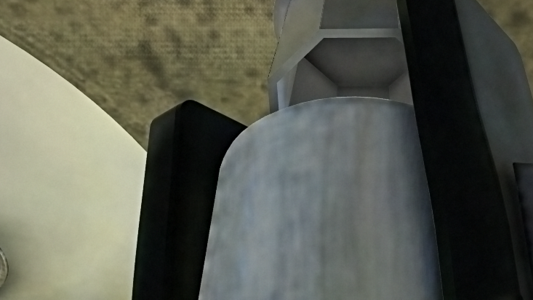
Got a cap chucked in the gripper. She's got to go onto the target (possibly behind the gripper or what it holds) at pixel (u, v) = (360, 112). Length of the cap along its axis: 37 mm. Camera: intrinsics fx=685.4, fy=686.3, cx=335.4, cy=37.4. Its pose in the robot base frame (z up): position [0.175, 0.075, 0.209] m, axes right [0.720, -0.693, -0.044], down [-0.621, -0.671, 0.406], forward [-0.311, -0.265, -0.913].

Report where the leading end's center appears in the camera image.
(355, 173)
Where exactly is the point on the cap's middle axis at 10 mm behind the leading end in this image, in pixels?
(353, 243)
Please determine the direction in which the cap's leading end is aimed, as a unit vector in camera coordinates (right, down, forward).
[0.05, -0.70, 0.71]
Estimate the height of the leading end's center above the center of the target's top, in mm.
16
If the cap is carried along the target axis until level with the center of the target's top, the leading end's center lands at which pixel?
(357, 113)
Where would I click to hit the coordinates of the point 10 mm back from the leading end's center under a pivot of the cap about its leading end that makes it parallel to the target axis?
(354, 223)
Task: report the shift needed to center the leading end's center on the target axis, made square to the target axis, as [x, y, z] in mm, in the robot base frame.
[0.4, -0.2, 0.0]
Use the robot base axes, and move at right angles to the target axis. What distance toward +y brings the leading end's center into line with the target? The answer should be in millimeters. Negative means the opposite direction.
0
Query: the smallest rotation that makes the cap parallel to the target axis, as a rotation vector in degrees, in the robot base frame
[-14, 15, 0]
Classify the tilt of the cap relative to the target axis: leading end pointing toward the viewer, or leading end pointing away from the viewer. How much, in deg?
21° toward
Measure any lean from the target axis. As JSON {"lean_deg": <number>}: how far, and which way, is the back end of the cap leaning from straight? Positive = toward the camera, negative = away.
{"lean_deg": -21}
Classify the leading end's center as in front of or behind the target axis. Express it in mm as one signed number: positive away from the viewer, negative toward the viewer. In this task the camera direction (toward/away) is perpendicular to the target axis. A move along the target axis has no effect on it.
0
